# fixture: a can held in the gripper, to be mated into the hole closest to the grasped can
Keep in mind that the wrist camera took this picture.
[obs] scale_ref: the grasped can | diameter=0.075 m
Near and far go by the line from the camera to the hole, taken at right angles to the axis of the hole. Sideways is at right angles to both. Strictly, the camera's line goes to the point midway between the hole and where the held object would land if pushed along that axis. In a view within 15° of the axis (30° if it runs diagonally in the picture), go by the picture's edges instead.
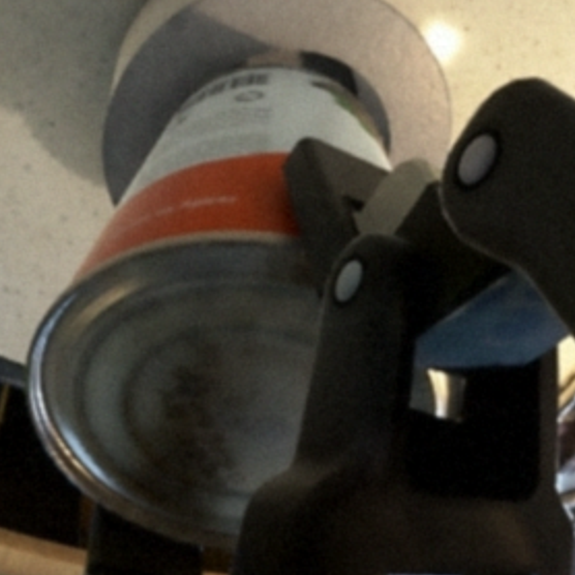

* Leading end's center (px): [271, 177]
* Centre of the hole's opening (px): [286, 156]
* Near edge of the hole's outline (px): [247, 58]
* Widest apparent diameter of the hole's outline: 220 px
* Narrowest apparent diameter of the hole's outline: 193 px
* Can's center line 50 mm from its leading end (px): [263, 253]
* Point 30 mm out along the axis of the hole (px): [305, 200]
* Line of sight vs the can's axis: 23°
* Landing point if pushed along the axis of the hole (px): [264, 160]
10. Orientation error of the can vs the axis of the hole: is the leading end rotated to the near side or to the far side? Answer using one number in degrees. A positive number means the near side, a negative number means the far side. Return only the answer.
-10
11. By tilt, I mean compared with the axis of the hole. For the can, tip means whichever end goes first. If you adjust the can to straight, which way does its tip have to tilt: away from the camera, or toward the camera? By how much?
Toward the camera, 10 degrees
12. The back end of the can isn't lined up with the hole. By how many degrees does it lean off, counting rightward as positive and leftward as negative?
-9°
